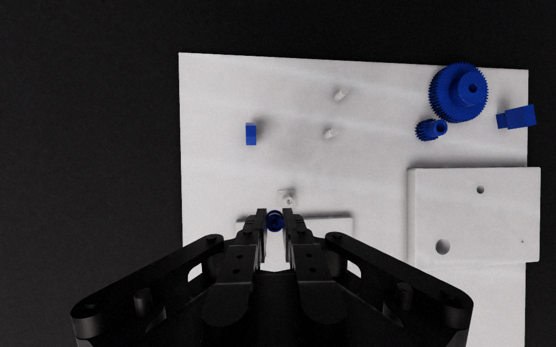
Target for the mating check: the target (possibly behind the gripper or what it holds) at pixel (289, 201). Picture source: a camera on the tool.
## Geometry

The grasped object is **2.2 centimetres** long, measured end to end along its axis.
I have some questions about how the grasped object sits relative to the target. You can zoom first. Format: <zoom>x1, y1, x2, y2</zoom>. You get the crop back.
<zoom>210, 170, 310, 270</zoom>
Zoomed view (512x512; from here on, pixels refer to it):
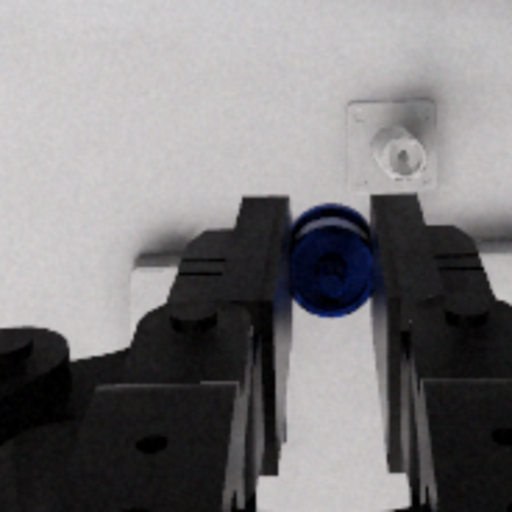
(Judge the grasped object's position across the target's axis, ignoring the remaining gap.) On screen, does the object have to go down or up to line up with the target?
Up
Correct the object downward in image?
No
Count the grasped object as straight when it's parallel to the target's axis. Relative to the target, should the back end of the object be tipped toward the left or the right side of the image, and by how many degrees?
Toward the right side, 6 degrees
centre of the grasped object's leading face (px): (330, 248)
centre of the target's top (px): (405, 158)
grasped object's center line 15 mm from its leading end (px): (331, 273)
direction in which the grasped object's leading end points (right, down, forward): [-0.02, -0.01, 1.00]
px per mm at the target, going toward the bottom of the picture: 5.5
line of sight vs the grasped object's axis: 13 degrees
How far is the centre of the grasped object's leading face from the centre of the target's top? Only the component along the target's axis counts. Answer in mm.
Unclear from nearly end-on: about 13 to 34 mm. A side view would help.
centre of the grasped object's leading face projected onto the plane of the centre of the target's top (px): (314, 211)
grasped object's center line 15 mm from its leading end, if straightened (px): (341, 273)
